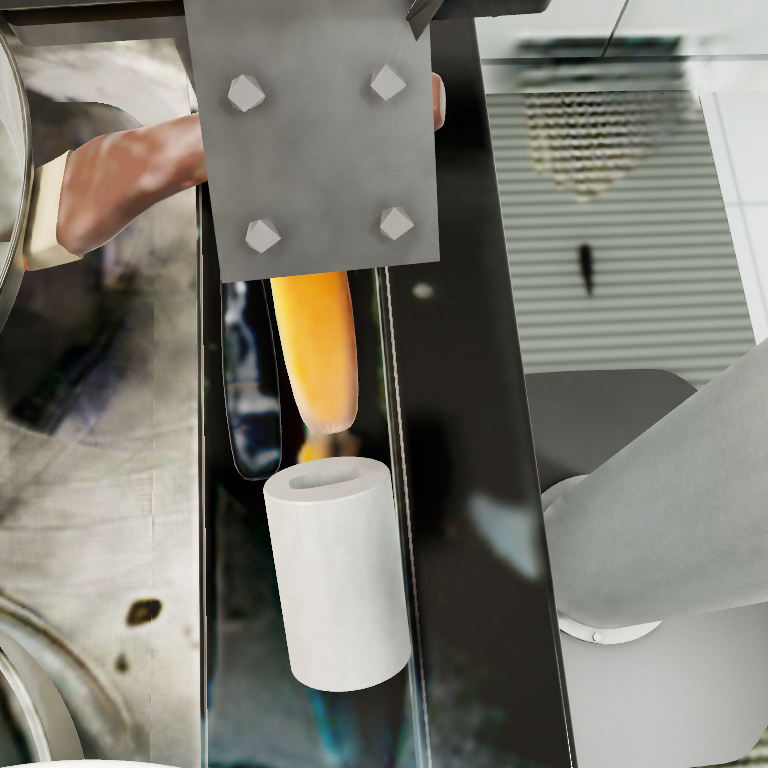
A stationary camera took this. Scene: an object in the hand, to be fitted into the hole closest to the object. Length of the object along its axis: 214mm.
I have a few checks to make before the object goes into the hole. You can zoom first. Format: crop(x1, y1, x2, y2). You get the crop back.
crop(160, 220, 530, 590)
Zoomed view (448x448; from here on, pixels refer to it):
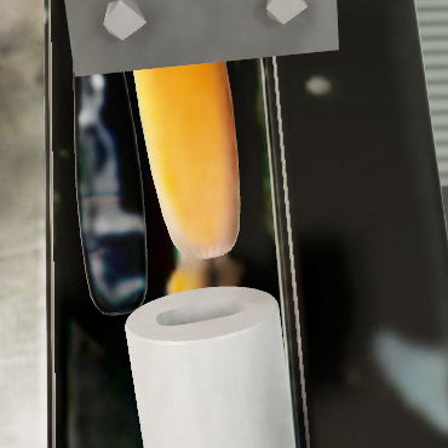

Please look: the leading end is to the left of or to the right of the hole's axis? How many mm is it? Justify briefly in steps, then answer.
Leading end at (209, 255), hole at (201, 312)
Gap along the axis ≈ 10.9 mm
Pushed straight in, it lands at (216, 309)
Its miss has a component of 14.8 px right
Scale that way ≈ 5.17 px/mm
Offset = 14.8 / 5.17 = 2.9 mm
Final answer: 2.9 mm right

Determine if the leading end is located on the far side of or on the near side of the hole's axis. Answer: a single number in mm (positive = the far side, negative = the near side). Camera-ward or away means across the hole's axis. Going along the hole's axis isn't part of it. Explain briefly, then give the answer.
Leading end at (209, 255), hole at (201, 312)
Gap along the axis ≈ 10.9 mm
Pushed straight in, it lands at (216, 309)
Its miss has a component of 1.1 px to the far side
Scale that way ≈ 1.72 px/mm
Offset = 1.1 / 1.72 = 0.6 mm
Final answer: 0.6

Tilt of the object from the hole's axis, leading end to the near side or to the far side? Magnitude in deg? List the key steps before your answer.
Leading end at (209, 255)
30 mm back along its center line: (183, 100)
If it were straight, that would be at (188, 101)
The difference has a component of 1.1 px to the far side
At about 0.75 px/mm, that's 1.1 / 0.75 = 1.5 mm
Its back end leans asin(1.5 / 30) = 3° that way, so its leading end points to the near side
Final answer: 3° to the near side

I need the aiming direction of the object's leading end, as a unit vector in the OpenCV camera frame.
[0.15, 0.97, 0.19]

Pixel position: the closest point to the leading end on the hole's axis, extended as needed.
(194, 258)
